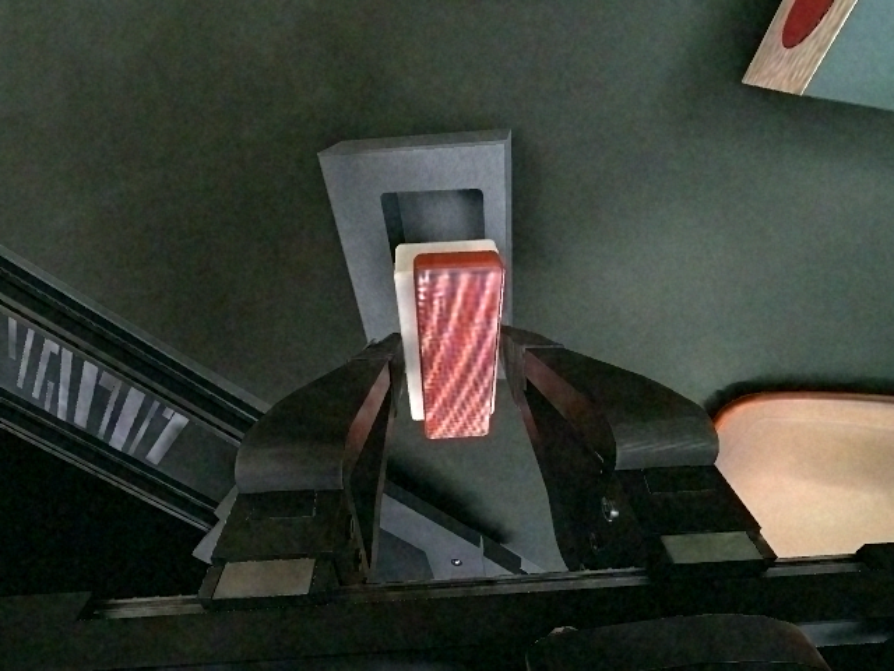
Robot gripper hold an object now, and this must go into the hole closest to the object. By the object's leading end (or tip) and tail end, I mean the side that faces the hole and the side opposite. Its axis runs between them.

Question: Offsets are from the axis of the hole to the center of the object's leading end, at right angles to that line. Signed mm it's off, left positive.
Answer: -8.0 mm
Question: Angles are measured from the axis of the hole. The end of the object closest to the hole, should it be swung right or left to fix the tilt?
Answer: It should be swung right.
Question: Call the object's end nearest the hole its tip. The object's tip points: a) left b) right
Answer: a
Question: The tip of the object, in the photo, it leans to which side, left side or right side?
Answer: left
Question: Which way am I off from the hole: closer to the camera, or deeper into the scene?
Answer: Deeper into the scene.
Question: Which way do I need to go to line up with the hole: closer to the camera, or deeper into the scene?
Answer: Closer to the camera.
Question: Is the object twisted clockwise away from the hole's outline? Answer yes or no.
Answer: Yes
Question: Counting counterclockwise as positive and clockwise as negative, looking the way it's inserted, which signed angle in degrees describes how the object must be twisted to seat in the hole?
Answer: 5°
